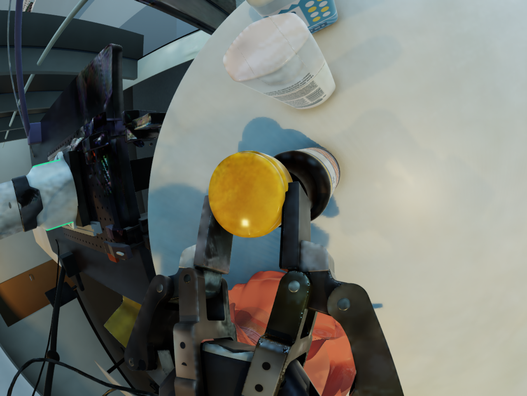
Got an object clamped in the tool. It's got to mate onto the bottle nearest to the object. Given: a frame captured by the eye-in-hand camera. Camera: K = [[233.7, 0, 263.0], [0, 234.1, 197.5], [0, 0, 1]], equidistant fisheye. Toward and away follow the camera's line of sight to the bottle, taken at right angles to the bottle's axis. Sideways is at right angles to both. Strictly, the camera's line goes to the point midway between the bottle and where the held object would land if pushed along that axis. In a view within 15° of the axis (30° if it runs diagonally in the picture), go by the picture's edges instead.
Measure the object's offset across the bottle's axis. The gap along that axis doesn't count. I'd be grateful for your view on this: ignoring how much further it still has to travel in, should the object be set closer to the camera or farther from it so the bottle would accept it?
closer
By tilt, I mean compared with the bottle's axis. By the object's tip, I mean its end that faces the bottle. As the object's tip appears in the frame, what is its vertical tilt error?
Tip tilted down
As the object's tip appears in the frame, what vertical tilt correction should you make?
Tip tilted up
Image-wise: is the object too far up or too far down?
Too far up
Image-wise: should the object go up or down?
Down
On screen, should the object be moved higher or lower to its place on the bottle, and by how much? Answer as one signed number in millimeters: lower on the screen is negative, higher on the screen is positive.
-8 mm
